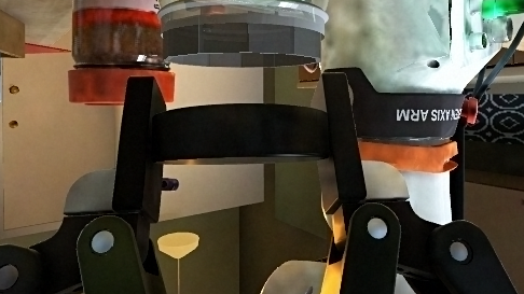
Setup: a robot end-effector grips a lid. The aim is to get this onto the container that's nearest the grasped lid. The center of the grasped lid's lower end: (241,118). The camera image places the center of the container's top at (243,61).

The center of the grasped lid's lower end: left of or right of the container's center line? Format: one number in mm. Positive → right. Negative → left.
0
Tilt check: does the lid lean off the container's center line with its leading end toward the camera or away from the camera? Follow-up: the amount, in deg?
away, 11°
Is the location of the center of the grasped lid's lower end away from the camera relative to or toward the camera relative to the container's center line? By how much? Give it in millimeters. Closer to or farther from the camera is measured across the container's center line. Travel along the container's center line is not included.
Unclear from this view: somewhere between 7 mm toward and 6 mm away. I'd look again from closer, or from another side.
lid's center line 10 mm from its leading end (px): (242,152)
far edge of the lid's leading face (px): (242,128)
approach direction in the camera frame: [0.00, -1.00, -0.01]
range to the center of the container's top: 11.1 cm
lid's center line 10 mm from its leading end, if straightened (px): (242,152)
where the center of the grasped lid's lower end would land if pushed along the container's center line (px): (241,62)
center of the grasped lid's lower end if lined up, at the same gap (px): (243,119)
